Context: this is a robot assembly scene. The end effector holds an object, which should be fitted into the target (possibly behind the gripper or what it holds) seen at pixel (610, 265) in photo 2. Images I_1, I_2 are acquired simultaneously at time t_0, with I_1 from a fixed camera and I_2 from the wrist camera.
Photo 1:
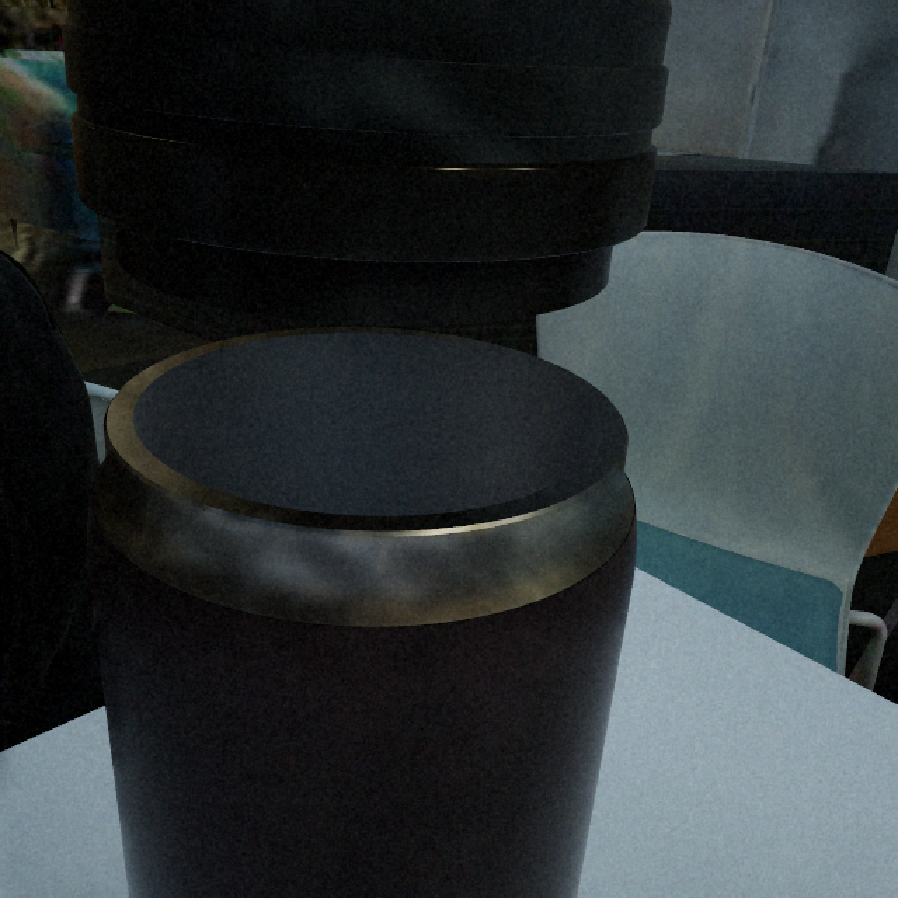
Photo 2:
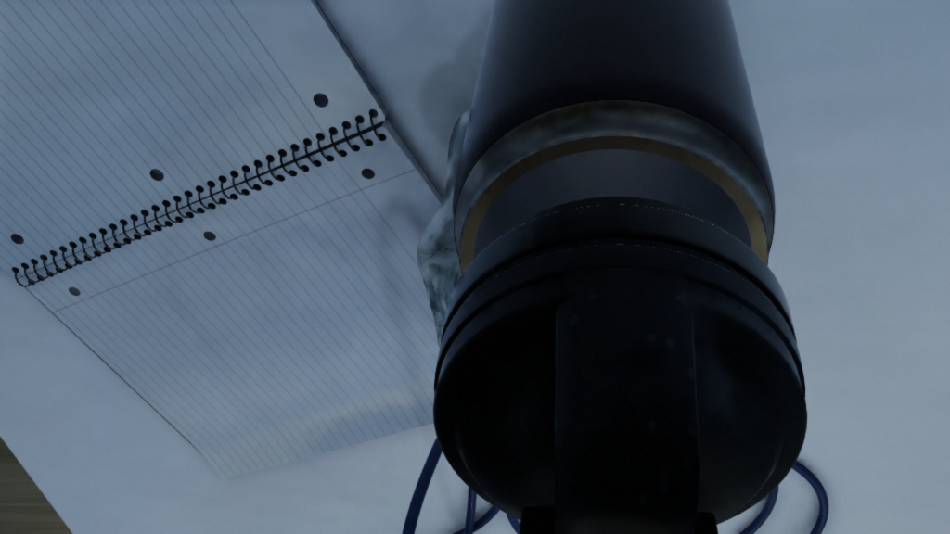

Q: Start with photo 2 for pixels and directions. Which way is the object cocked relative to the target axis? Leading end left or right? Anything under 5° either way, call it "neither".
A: neither
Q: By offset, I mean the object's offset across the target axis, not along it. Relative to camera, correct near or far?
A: Far
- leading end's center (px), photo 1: x=369, y=253
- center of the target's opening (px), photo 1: x=373, y=403
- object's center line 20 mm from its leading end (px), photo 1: x=373, y=107
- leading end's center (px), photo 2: x=613, y=317
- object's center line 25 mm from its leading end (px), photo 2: x=614, y=396
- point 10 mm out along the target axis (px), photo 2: x=610, y=291
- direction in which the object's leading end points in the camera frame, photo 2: [0.11, -0.64, 0.76]
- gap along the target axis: 22.5 mm
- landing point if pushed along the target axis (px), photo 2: x=612, y=256
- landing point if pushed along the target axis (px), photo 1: x=365, y=397
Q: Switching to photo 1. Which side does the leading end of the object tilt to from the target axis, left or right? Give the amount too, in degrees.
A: 0°
